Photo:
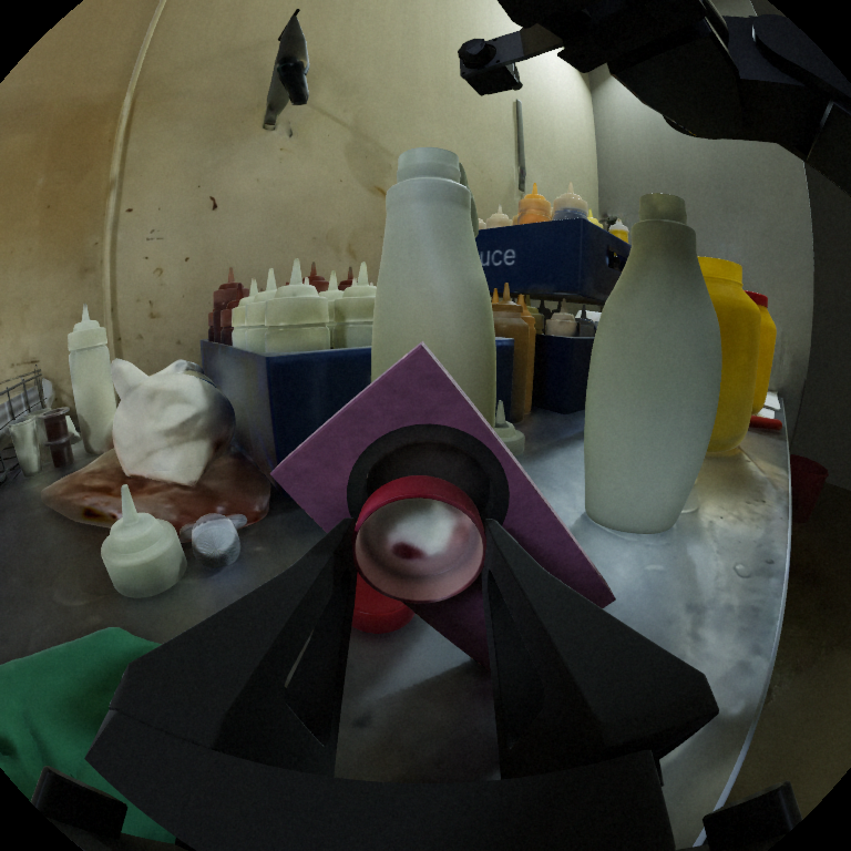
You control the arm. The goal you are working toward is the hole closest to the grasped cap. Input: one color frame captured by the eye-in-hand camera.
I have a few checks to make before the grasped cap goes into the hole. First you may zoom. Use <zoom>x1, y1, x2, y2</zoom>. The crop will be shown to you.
<zoom>310, 360, 580, 630</zoom>
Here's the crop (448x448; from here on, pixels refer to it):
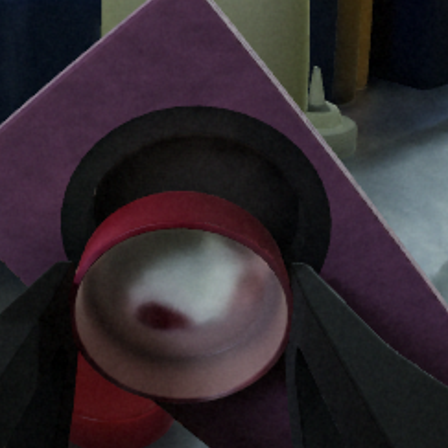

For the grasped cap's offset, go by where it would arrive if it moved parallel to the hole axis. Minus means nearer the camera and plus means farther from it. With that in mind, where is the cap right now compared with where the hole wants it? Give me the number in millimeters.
+9 mm

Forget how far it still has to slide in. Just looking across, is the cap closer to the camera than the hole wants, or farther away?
farther away

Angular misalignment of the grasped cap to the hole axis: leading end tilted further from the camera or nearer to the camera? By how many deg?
1° further

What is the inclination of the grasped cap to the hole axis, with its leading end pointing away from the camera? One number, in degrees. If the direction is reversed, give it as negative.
1

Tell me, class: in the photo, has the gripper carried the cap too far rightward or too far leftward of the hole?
It has carried it too far leftward.

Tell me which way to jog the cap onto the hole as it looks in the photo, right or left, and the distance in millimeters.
Right, 2 millimeters

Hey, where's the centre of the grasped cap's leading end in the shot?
(182, 278)

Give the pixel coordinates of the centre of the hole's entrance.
(195, 236)

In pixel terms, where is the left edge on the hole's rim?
(86, 229)

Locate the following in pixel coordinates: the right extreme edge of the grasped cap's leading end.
(281, 281)

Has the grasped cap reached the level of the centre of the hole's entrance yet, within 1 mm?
Yes

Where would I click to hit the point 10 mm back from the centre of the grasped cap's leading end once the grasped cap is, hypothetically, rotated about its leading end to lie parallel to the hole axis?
(180, 308)

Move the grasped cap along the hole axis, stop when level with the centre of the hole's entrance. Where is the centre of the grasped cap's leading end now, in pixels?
(182, 277)
